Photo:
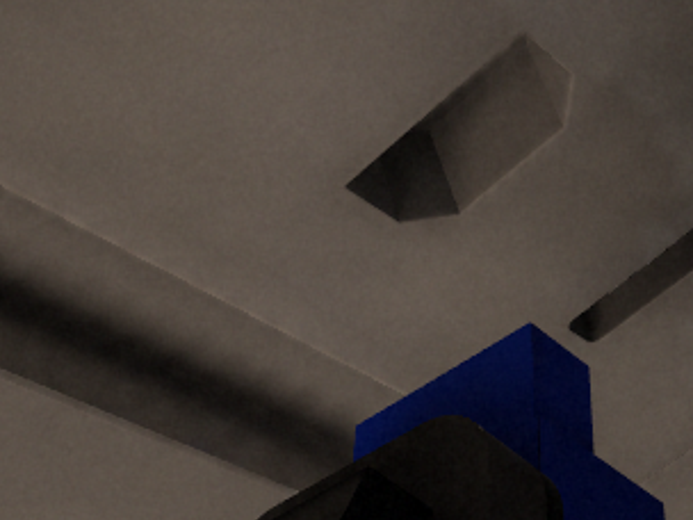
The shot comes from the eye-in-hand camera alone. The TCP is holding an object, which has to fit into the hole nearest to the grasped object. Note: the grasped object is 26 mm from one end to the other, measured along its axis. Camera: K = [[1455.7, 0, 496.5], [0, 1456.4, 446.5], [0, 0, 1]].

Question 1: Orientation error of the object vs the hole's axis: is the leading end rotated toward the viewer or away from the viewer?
away

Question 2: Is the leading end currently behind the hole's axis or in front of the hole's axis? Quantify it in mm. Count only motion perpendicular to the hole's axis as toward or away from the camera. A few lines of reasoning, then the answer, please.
Leading end at (479, 404), hole at (472, 144)
Gap along the axis ≈ 23.8 mm
Pushed straight in, it lands at (400, 176)
Its miss has a component of 4.8 px away from the viewer
Scale that way ≈ 9.3 px/mm
Offset = 4.8 / 9.3 = 0.5 mm
Answer: behind, 0.5 mm

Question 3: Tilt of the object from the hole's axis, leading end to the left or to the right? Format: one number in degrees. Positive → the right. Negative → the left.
15

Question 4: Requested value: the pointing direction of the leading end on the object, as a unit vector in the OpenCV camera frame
[0.00, -0.80, 0.60]

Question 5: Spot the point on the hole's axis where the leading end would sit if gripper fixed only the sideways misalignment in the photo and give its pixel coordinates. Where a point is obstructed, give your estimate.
(561, 369)
